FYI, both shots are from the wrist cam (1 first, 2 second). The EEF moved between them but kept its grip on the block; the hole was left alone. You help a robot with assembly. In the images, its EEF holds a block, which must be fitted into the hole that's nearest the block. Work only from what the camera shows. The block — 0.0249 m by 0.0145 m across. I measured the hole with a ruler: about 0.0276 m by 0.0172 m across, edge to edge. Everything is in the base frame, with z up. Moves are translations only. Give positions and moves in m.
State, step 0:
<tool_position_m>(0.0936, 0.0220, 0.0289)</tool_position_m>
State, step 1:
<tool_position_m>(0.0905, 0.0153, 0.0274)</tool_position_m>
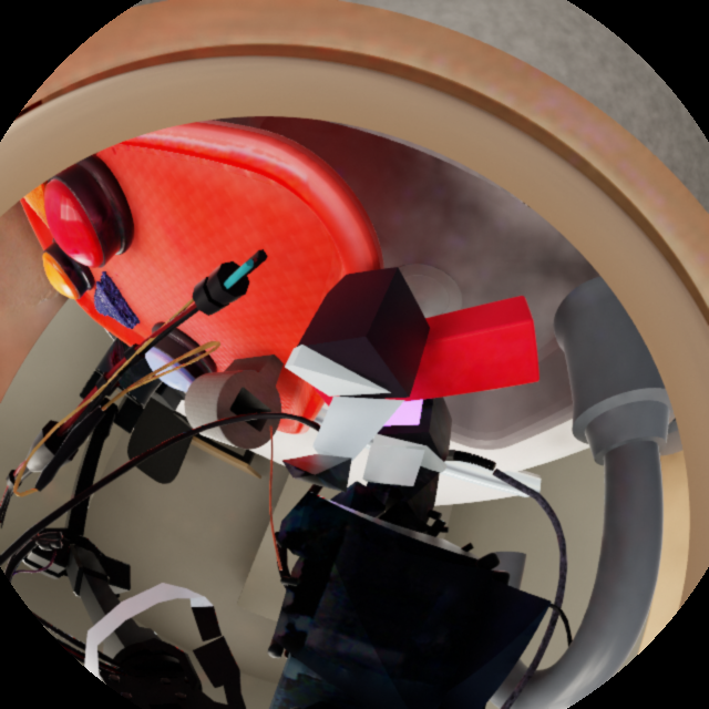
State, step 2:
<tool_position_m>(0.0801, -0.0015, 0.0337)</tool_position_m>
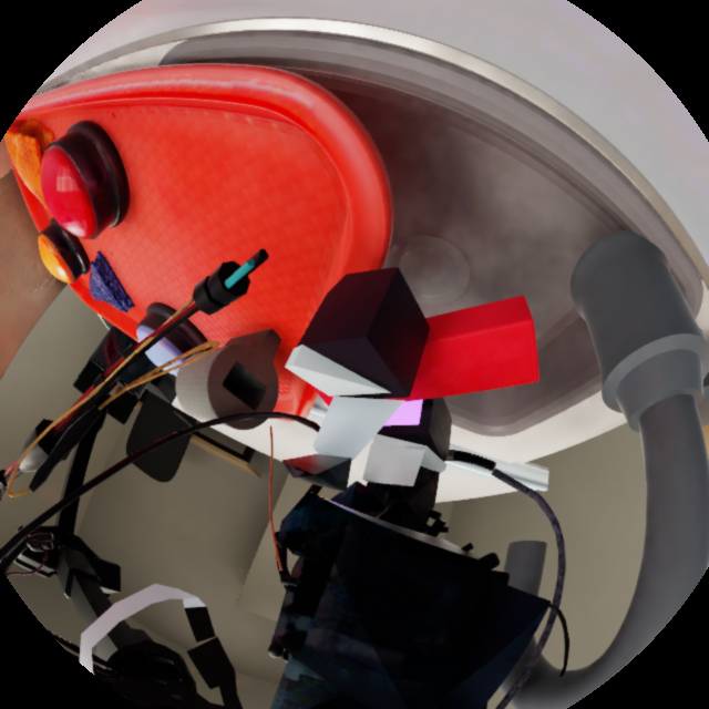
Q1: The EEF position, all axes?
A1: (0.0801, -0.0015, 0.0337)

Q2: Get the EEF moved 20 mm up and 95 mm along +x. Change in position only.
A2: (0.0950, 0.0000, 0.0200)

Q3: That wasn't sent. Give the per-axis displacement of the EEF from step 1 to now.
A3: (-0.0104, -0.0168, 0.0063)
